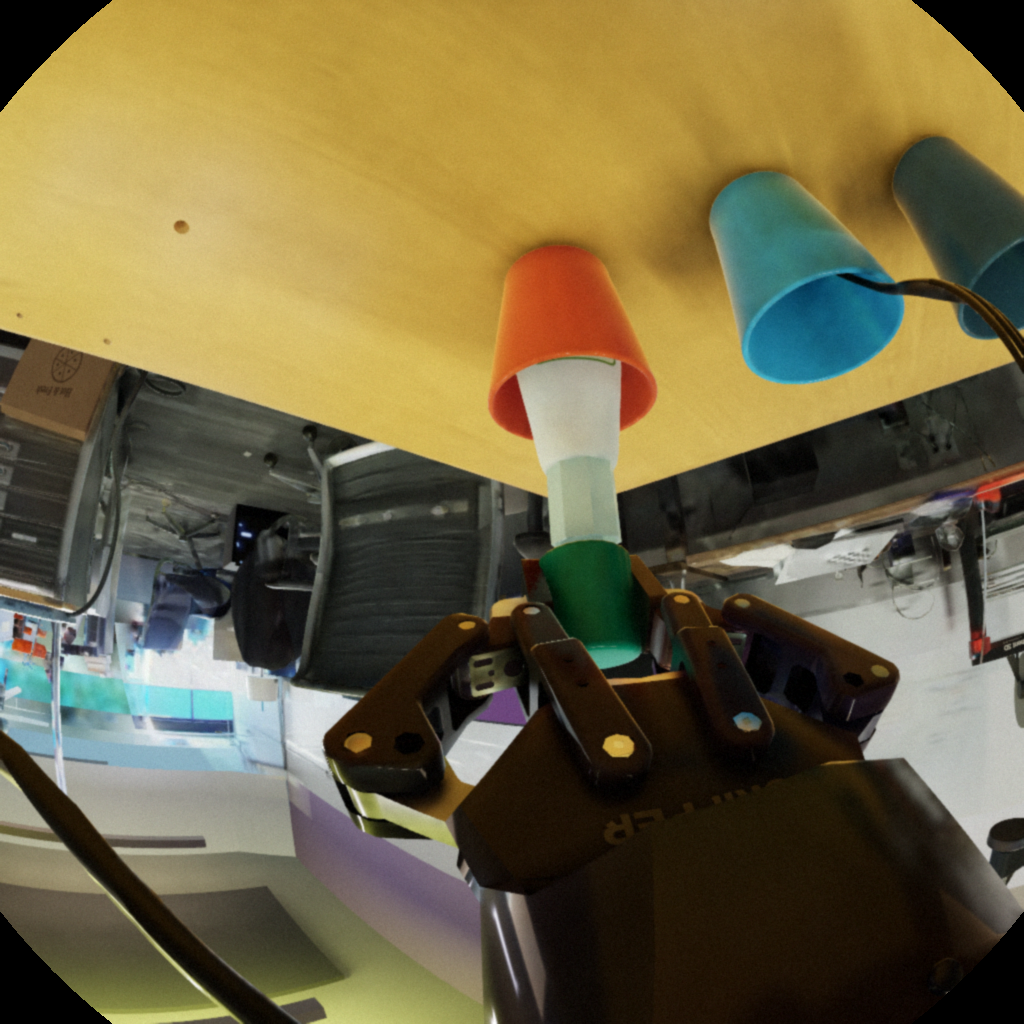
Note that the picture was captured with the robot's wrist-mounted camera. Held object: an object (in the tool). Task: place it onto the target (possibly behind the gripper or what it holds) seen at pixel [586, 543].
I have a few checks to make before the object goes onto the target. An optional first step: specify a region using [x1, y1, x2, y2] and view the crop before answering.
[480, 490, 710, 720]
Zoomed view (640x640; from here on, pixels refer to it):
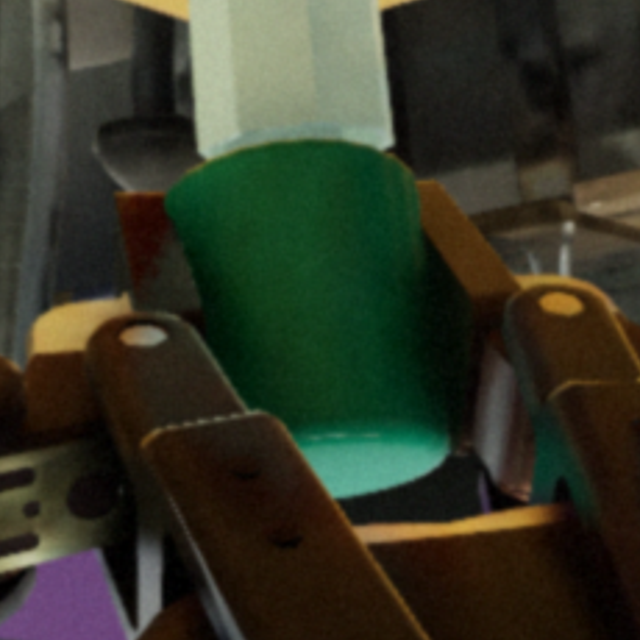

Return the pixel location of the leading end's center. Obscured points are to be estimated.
[287, 196]

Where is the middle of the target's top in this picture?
[297, 149]

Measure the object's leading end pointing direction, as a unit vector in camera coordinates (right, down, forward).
[-0.02, -0.84, 0.55]

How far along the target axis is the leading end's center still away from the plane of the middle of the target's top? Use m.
0.010 m

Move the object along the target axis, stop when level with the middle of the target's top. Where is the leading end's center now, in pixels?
[282, 127]

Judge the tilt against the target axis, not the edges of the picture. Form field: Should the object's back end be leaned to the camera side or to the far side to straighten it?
The back end should be leaned 15° to the far side.

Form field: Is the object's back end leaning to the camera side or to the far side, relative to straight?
The back end leans 15° to the camera side.

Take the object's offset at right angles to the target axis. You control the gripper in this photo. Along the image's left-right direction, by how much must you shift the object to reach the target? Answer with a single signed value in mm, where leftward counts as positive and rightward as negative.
-2 mm

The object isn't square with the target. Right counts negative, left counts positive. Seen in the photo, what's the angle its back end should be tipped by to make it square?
2°

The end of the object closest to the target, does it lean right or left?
It leans left.

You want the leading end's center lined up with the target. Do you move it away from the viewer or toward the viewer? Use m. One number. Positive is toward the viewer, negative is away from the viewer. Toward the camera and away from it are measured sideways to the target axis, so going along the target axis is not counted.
-0.013

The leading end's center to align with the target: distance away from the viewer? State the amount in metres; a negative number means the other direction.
0.013
